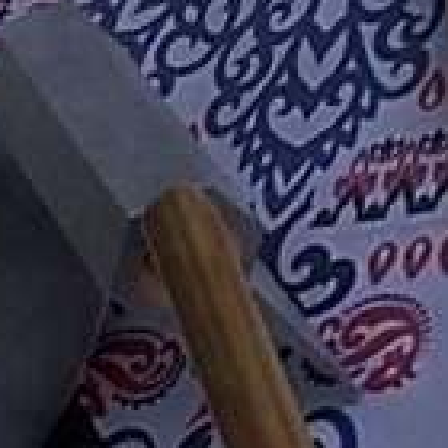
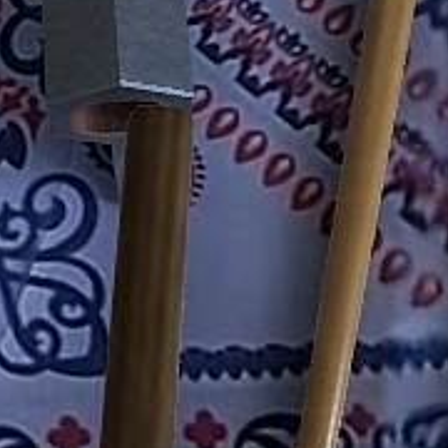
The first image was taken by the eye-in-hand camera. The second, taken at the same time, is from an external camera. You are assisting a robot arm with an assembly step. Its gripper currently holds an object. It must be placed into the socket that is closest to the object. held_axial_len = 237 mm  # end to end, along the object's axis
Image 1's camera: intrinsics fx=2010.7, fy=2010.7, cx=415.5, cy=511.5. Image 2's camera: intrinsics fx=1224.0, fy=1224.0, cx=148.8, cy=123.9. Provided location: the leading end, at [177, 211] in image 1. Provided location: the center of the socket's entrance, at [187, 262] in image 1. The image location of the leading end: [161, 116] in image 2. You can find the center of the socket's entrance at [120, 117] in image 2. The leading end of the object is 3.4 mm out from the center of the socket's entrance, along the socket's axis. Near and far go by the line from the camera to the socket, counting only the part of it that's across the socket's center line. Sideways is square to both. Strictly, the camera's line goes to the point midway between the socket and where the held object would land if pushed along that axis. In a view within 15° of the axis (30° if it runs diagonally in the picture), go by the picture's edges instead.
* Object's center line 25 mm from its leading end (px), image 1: [235, 361]
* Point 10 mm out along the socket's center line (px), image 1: [223, 312]
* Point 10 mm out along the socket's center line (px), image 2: [126, 200]
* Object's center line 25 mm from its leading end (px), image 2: [144, 344]
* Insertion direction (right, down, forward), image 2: [-0.07, -0.93, 0.36]
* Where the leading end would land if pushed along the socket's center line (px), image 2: [159, 87]
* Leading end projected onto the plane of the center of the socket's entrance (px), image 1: [164, 195]

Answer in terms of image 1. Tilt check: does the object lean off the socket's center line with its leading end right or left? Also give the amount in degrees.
Right, 9°

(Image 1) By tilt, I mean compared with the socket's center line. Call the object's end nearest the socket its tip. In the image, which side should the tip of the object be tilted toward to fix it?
Left

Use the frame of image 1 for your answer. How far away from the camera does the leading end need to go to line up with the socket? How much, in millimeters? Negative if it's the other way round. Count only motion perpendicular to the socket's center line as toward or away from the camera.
9

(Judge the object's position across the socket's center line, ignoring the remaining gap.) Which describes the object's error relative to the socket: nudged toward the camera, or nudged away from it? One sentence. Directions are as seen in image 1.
It's nudged toward the camera.
